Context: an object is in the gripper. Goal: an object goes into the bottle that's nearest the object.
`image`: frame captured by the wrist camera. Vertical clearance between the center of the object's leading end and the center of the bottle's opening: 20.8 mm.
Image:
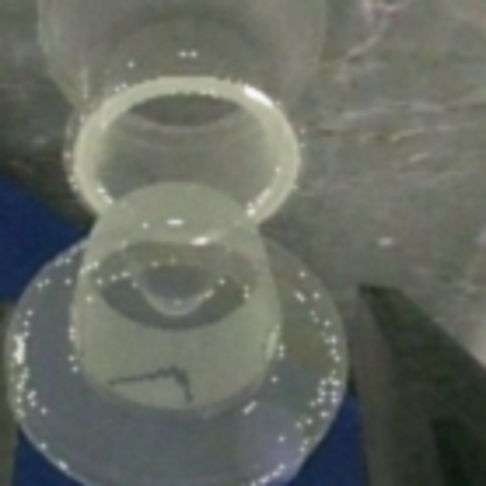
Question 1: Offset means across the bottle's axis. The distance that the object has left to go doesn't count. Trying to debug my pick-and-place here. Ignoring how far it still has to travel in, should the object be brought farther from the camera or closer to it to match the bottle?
Farther

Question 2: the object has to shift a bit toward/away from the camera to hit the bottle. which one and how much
away, 3 mm

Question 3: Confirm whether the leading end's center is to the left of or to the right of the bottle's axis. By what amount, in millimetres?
left, 2 mm

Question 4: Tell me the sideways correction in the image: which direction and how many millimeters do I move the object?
Right, 2 mm

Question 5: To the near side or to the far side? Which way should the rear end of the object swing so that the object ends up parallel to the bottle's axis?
far side

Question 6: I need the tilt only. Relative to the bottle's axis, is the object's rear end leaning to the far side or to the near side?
near side
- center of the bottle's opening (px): (186, 163)
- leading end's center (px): (175, 258)
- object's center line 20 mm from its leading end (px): (175, 357)
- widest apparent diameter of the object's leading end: 179 px
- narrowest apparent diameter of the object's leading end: 150 px
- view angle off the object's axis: 33°
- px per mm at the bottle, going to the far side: 5.3
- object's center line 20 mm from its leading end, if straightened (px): (177, 388)
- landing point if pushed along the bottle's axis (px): (173, 147)
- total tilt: 14°
